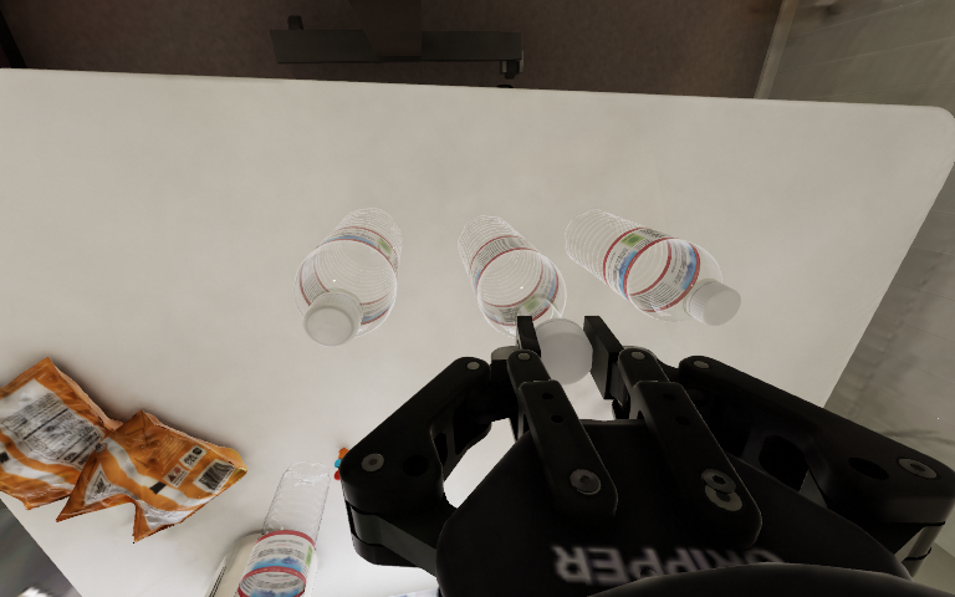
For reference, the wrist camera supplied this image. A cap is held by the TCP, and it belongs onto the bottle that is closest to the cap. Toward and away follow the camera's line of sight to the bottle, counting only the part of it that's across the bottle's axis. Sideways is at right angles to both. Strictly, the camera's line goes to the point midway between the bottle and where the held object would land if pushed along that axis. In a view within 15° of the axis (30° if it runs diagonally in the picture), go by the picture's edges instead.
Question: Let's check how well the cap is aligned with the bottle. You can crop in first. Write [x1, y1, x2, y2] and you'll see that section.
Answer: [450, 210, 620, 380]
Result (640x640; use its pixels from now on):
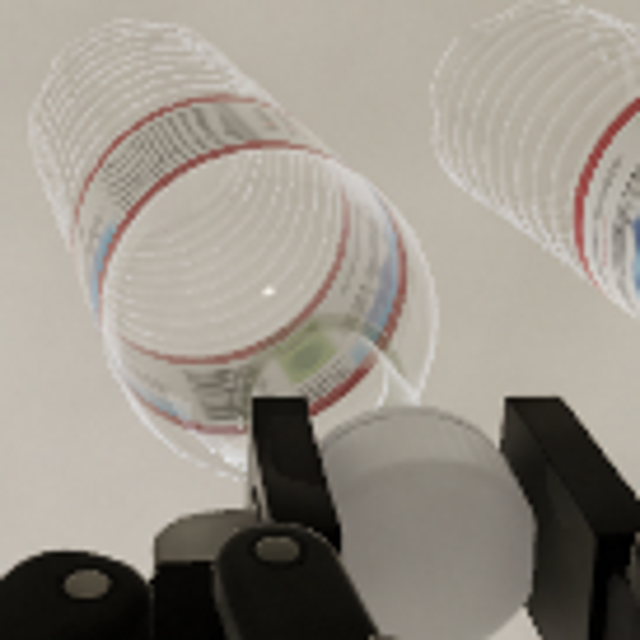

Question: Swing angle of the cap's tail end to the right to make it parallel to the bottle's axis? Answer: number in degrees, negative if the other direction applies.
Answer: 7

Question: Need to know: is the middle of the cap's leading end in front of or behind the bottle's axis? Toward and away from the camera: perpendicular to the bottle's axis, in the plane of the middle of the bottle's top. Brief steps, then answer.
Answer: Leading end at [401, 505], bottle at [323, 396]
Gap along the axis ≈ 53.9 mm
Pushed straight on, it lands at [279, 333]
Its miss has a component of 76.3 px toward the viewer
Scale that way ≈ 5.11 px/mm
Offset = 76.3 / 5.11 = 14.9 mm
So: In front

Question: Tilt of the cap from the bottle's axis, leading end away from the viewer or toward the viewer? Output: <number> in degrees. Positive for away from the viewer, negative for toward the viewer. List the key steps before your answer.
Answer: Leading end at [401, 505]
10 mm back along its center line: [416, 543]
If it were straight, that would be at [431, 548]
The difference has a component of 12.0 px toward the viewer
At about 6.51 px/mm, that's 12.0 / 6.51 = 1.8 mm
Its tail end leans asin(1.8 / 10) = 10° that way, so its leading end points away from the viewer
So: 10
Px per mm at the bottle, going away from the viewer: 5.0
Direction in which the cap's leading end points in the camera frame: [0.04, -0.33, 0.94]
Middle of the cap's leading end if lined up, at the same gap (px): [452, 579]
